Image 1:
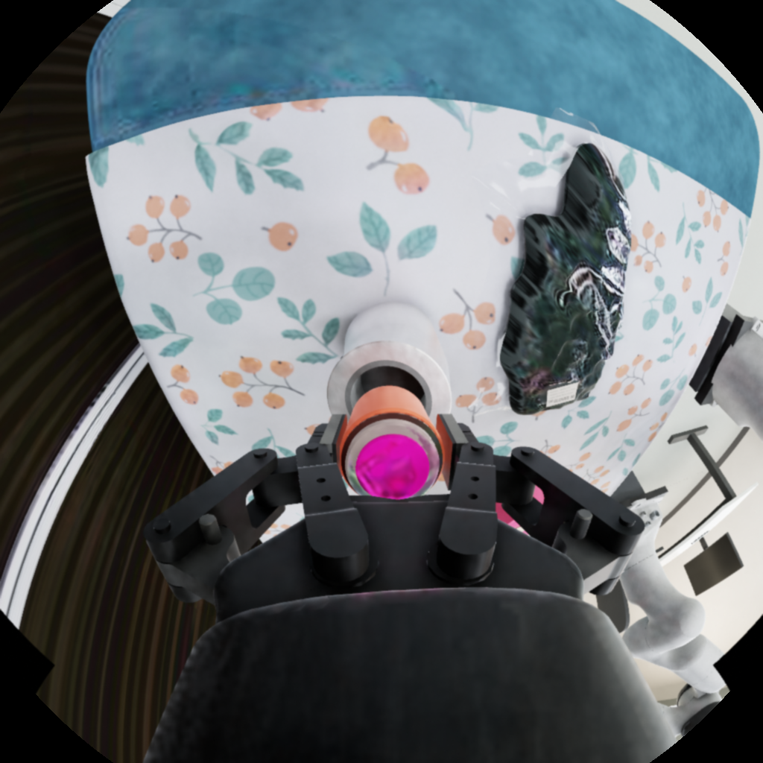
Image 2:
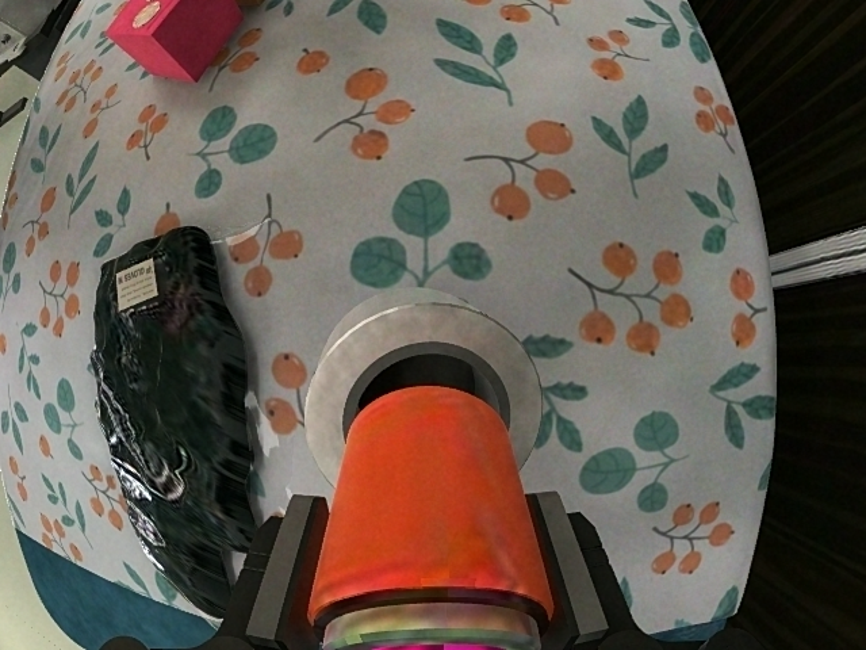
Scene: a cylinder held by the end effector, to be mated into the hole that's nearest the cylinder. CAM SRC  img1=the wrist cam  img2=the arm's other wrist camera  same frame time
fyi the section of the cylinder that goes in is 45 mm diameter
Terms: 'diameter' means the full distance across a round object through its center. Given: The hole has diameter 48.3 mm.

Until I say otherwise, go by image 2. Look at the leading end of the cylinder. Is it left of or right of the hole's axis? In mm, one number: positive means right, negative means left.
-2.6
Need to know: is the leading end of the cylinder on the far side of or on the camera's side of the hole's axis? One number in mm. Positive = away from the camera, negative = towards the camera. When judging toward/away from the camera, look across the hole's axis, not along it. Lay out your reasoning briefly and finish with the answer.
Image 2: leading end at (428,451), hole at (429,426)
Image 1: leading end at (389,423), hole at (387,402)
Let g be the gap along the axis, d the offset away from image 2's camera, and s the offset to the right in image 2
s ≈ -2.6 mm
In image 2 it looks 6.4 mm out along the axis: 0.46 g + 0.89 d + 0.02 s = 6.4
In image 1 it looks 11.8 mm out along the axis: 0.48 g - 0.76 d + 0.43 s = 11.8
Solving: g = 21.1 mm, d = -3.7 mm
Answer: -3.7
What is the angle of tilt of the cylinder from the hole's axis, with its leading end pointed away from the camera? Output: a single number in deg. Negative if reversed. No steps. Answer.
-11
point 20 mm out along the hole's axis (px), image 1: (383,418)
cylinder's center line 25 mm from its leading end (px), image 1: (389,439)
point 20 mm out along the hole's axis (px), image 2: (440,457)
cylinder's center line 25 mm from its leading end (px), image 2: (430,527)
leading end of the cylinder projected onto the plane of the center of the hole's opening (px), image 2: (418,419)
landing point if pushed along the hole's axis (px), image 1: (393,406)
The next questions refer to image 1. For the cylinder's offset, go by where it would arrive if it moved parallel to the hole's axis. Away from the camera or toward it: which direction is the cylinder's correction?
Toward the camera.
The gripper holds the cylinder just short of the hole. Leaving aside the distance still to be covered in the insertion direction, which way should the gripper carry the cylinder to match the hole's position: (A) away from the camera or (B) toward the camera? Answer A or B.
B
